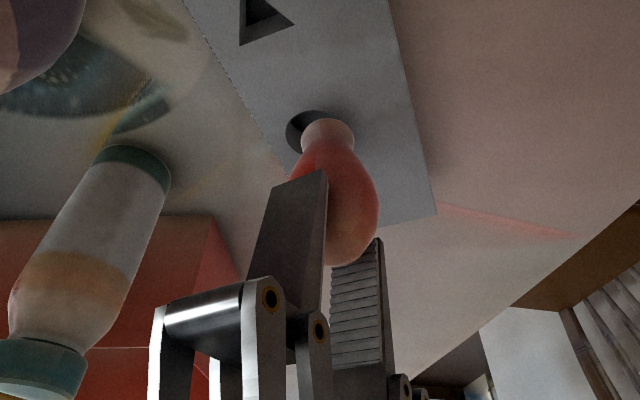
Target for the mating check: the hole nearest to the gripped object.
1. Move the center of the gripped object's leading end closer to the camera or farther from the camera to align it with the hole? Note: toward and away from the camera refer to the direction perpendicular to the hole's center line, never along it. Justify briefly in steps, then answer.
Leading end at (327, 138), hole at (314, 135)
Gap along the axis ≈ 10.5 mm
Pushed straight in, it lands at (327, 126)
Its miss has a component of 8.7 px closer to the camera
Scale that way ≈ 1.48 px/mm
Offset = 8.7 / 1.48 = 5.9 mm
So: Farther
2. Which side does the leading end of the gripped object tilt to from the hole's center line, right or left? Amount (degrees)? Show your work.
Leading end at (327, 138)
50 mm back along its center line: (329, 210)
If it were straight, that would be at (328, 210)
The difference has a component of 1.7 px right
At about 2.3 px/mm, that's 1.7 / 2.3 = 0.7 mm
Its tail end leans asin(0.7 / 50) = 1° that way, so its leading end points left
So: 1° left
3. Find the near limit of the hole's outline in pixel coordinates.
(314, 110)
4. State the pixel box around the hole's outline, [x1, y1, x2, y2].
[285, 110, 343, 157]
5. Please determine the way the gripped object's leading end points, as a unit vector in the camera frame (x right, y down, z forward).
[-0.01, -0.73, 0.68]
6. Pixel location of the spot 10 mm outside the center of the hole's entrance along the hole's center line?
(314, 146)
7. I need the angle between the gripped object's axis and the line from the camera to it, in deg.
38
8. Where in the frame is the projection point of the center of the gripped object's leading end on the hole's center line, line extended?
(314, 147)
